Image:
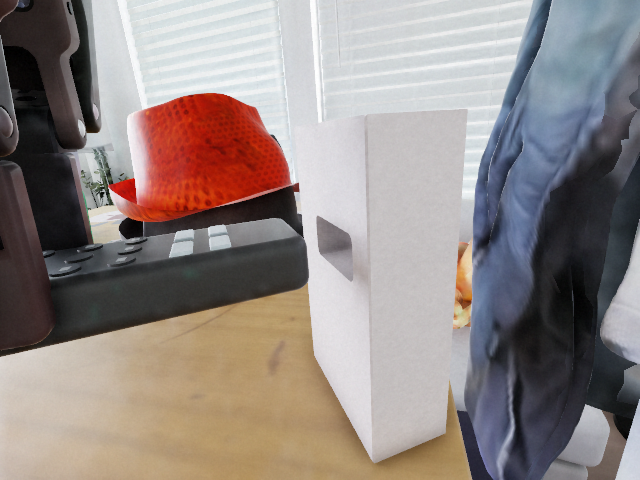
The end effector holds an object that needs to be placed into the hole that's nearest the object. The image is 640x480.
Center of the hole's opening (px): [332, 245]
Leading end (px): [297, 247]
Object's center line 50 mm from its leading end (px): [126, 278]
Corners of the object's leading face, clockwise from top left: [283, 217], [309, 237], [313, 285], [287, 255]
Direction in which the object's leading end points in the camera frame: [0.94, -0.17, 0.31]
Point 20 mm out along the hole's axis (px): [277, 255]
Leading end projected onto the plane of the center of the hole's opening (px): [336, 240]
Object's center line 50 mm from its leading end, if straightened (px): [126, 278]
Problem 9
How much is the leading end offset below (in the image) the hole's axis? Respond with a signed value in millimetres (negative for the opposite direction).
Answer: -1
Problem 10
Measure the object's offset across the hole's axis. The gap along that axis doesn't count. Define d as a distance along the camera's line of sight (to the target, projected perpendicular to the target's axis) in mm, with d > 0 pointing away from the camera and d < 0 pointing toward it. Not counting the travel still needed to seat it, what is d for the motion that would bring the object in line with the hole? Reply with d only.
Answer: 4
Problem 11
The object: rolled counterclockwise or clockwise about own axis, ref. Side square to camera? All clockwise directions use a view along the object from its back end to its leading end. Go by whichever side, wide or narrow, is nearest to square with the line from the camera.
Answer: Clockwise
